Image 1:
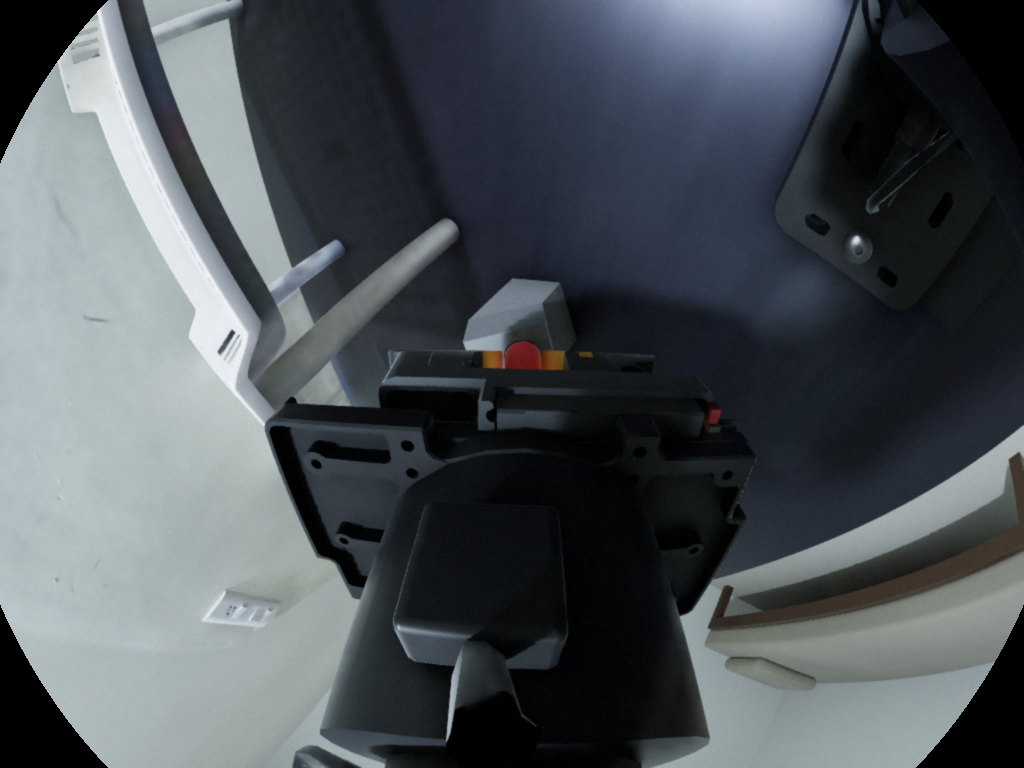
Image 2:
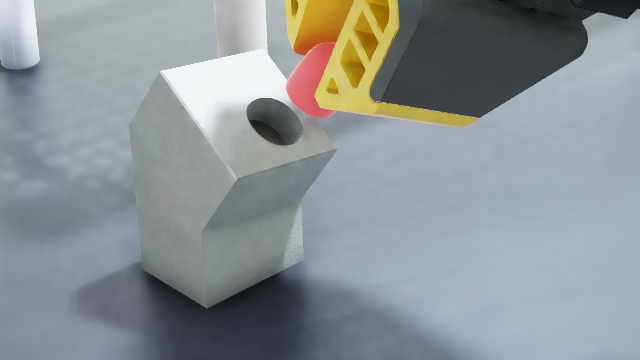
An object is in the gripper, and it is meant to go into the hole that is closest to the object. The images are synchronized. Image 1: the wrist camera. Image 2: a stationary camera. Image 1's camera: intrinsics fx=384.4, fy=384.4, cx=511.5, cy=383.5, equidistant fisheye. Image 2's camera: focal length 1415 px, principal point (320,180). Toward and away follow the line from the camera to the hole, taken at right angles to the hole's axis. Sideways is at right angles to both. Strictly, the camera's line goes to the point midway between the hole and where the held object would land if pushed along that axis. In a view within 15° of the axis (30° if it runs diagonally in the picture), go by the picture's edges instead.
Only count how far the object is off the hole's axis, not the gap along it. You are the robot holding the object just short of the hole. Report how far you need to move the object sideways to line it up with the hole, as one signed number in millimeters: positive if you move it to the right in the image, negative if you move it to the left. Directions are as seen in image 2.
-4.5 mm
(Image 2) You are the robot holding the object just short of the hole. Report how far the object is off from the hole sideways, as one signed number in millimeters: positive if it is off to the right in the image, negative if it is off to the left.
+4.5 mm
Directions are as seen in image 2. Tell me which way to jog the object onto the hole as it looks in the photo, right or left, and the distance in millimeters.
Left, 4.5 millimeters
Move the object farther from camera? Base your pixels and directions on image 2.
No
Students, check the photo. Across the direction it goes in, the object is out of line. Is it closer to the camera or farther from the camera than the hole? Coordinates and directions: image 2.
Farther
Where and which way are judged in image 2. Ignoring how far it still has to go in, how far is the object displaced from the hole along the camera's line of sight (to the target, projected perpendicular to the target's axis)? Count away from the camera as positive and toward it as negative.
+4.6 mm
